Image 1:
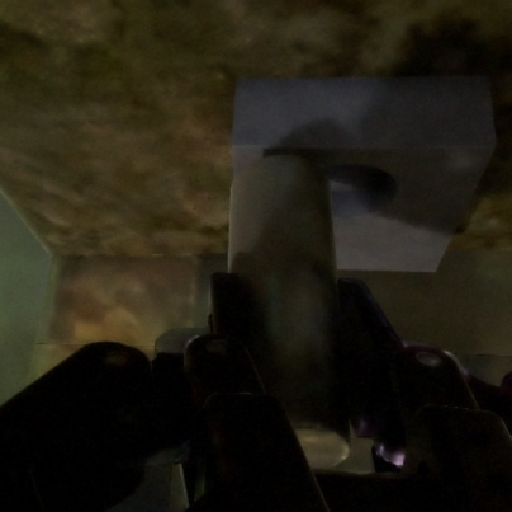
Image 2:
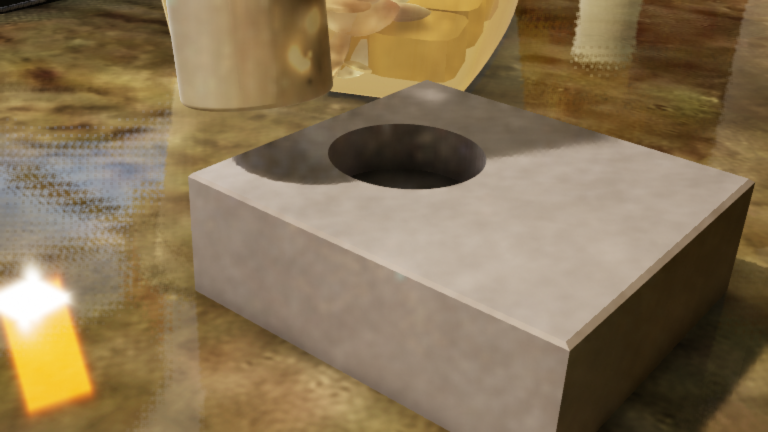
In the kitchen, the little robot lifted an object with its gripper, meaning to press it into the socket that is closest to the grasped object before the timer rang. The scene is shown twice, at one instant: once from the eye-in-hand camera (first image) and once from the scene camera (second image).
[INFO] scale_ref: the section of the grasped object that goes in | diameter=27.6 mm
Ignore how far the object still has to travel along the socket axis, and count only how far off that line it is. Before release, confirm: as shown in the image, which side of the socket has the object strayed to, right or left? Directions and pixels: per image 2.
Left
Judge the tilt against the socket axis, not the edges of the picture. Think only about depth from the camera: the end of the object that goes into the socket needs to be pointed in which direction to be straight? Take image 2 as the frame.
Away from the camera
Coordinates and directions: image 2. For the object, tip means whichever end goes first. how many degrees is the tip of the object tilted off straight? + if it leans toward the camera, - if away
+9°
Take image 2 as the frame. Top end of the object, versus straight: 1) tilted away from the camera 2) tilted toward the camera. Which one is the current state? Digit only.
1
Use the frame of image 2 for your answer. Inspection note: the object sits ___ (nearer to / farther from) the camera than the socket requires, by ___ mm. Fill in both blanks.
Nearer to, 2.1 mm
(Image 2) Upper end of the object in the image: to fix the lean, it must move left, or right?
right
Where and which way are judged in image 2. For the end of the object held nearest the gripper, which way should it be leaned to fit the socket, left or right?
right
